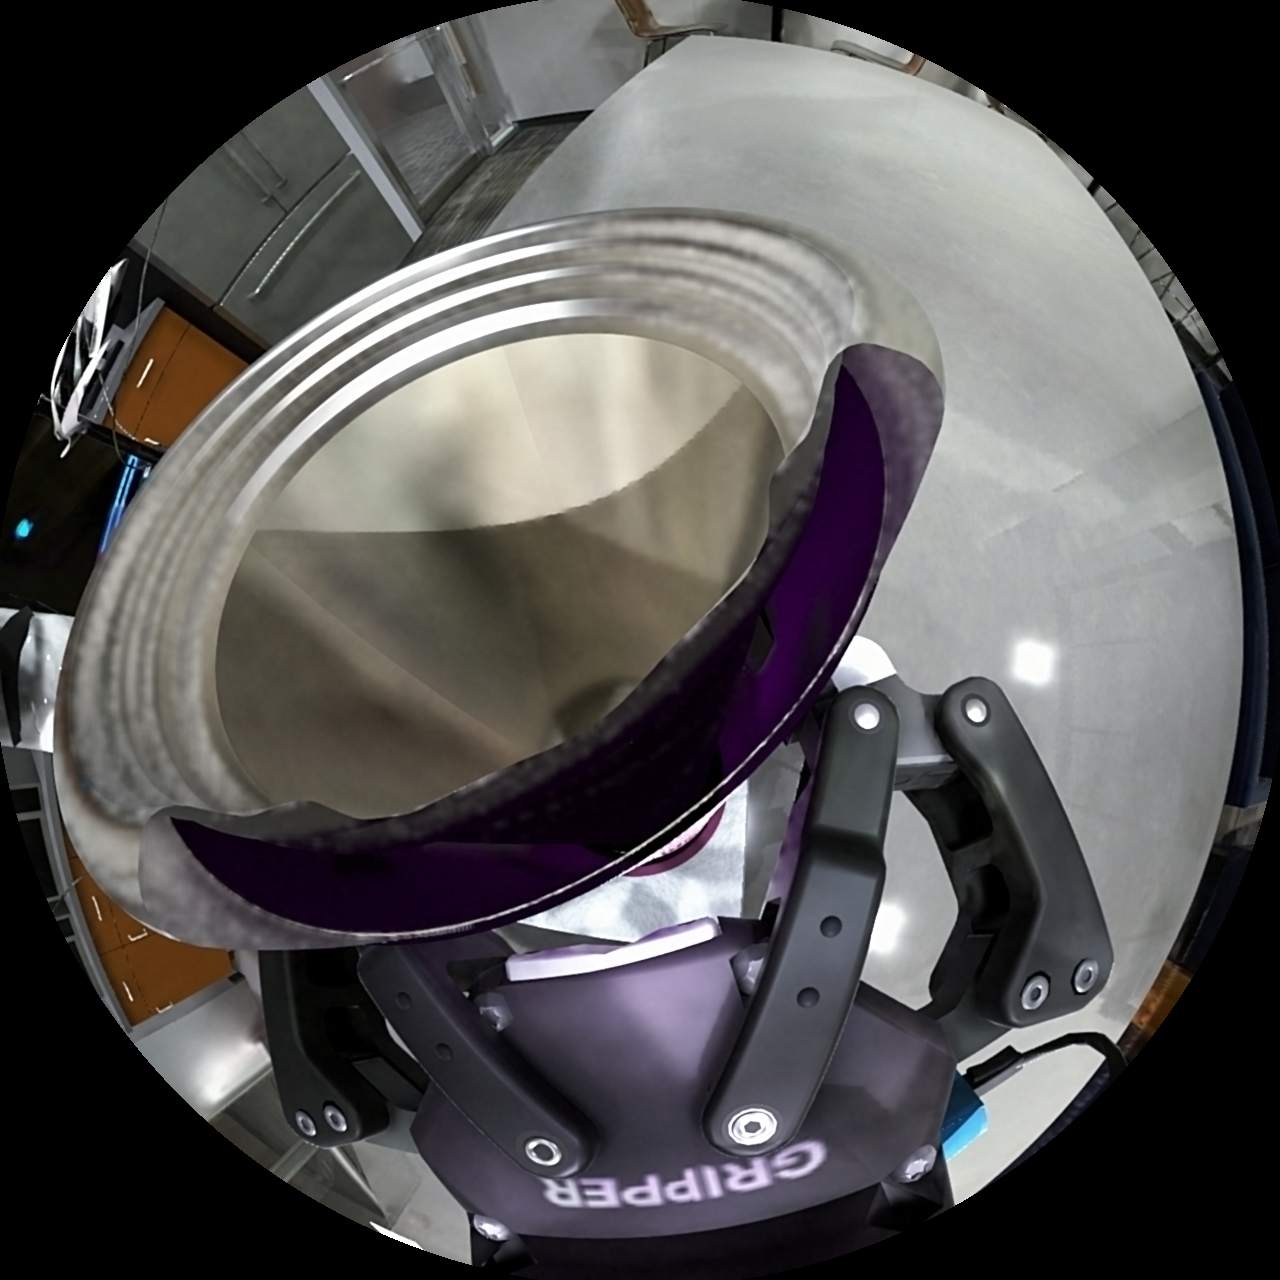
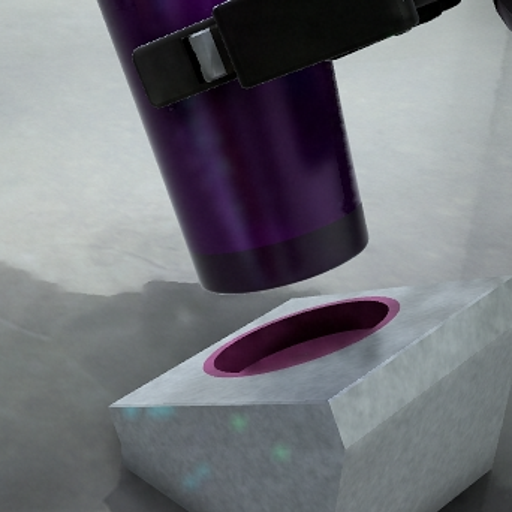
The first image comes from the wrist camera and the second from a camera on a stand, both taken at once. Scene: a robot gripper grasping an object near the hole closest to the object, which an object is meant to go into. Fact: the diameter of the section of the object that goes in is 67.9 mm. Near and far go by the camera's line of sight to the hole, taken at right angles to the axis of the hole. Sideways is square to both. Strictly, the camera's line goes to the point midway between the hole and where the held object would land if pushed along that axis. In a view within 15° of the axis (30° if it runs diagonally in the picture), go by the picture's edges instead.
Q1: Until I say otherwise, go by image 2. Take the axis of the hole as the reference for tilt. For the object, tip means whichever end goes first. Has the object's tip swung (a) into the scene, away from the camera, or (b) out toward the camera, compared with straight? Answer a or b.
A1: a
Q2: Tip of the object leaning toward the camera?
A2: No
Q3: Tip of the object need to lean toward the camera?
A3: Yes
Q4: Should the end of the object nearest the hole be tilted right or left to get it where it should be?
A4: right
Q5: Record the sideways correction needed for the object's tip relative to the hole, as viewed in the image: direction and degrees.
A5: Right, 3°
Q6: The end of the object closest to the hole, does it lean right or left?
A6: It leans left.
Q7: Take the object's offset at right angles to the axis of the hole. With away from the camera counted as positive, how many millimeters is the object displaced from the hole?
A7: 0.8 mm
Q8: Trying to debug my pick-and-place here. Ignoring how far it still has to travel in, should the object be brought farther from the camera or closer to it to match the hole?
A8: Closer
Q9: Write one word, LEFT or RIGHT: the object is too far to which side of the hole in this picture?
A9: RIGHT
